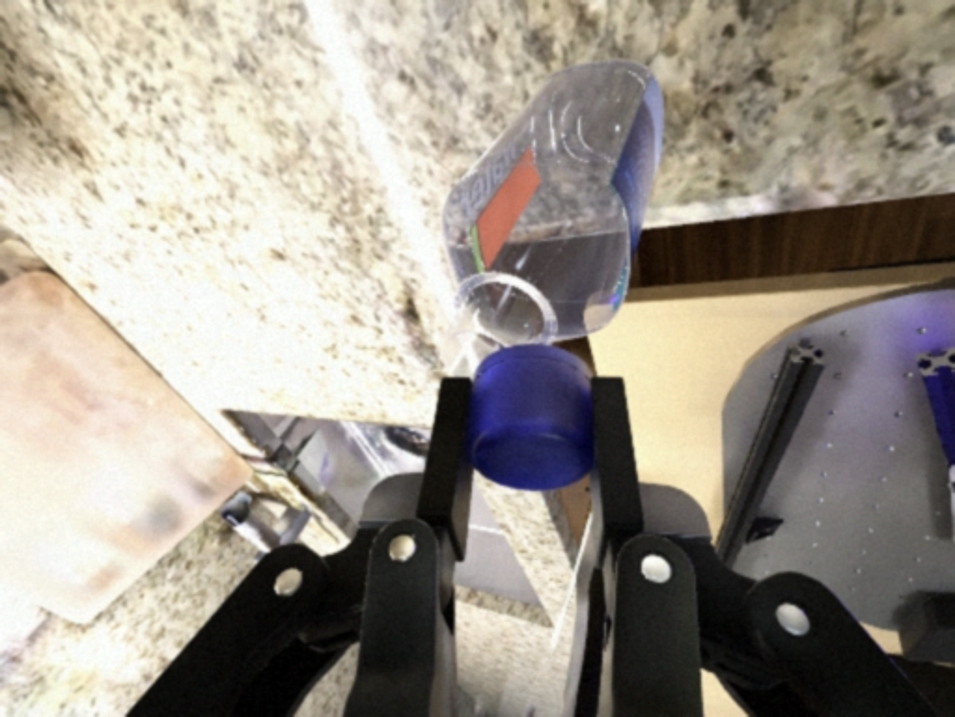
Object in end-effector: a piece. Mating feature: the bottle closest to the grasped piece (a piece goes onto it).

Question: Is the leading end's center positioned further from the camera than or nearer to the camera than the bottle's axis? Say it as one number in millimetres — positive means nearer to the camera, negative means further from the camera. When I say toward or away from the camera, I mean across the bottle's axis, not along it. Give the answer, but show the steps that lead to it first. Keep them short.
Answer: Leading end at (532, 384), bottle at (480, 362)
Gap along the axis ≈ 4.8 mm
Pushed straight on, it lands at (537, 371)
Its miss has a component of 15.2 px nearer to the camera
Scale that way ≈ 2.42 px/mm
Offset = 15.2 / 2.42 = 6.3 mm
Final answer: 6.3
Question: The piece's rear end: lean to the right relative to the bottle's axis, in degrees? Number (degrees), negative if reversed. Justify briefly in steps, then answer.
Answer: Leading end at (532, 384)
20 mm back along its center line: (531, 452)
If it were straight, that would be at (508, 446)
The difference has a component of 23.1 px to the right
At about 4.4 px/mm, that's 23.1 / 4.4 = 5.2 mm
Its rear end leans asin(5.2 / 20) = 15° that way, so its leading end points to the left
Final answer: 15
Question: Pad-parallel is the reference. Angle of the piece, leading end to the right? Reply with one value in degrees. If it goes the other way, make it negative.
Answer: 0
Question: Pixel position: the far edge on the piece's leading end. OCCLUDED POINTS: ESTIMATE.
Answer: (515, 416)
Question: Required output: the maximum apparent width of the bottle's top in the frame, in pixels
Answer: 91 px
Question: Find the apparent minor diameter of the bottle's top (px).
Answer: 58 px
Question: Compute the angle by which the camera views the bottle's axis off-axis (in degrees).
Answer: 50 degrees
